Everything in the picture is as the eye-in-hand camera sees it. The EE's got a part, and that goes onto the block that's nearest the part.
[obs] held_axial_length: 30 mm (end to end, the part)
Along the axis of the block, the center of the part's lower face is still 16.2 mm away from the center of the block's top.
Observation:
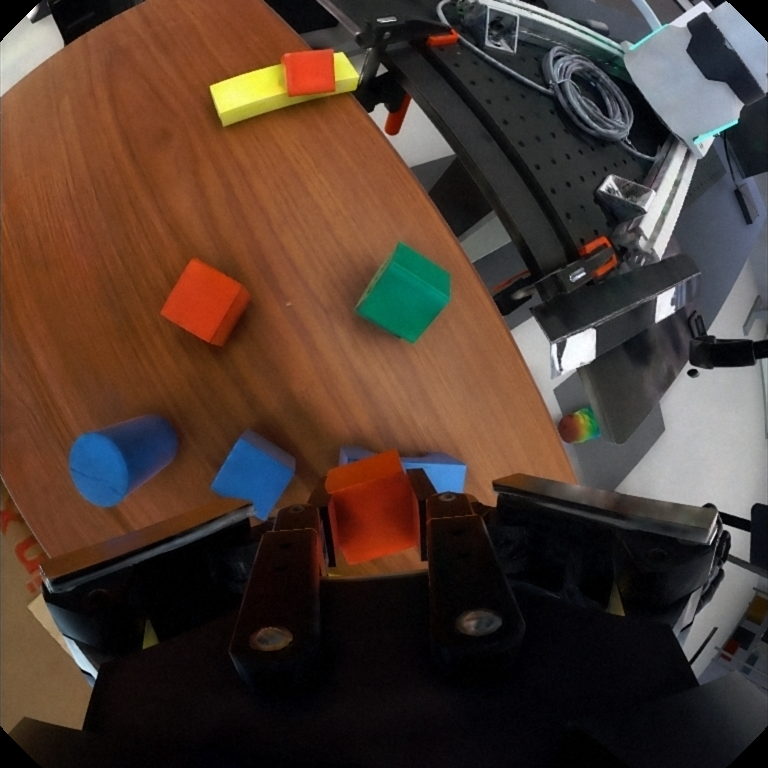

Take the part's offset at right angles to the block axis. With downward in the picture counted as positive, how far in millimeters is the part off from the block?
-7.7 mm
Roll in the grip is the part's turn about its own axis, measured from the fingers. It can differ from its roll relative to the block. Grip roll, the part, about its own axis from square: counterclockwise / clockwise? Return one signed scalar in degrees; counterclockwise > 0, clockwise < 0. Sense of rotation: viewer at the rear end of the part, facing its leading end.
13.5
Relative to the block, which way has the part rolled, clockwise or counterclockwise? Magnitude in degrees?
25.2° counterclockwise
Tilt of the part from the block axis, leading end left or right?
right
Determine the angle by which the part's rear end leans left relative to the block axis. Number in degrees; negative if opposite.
11.1
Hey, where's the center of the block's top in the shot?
[407, 491]
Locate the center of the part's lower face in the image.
[373, 490]
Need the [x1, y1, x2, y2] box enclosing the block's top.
[341, 457, 468, 518]
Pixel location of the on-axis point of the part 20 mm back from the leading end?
[373, 508]
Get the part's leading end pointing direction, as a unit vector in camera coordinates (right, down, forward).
[-0.04, -0.05, 1.00]
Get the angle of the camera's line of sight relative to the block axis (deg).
25.8
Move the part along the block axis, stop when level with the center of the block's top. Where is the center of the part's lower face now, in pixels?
[365, 479]
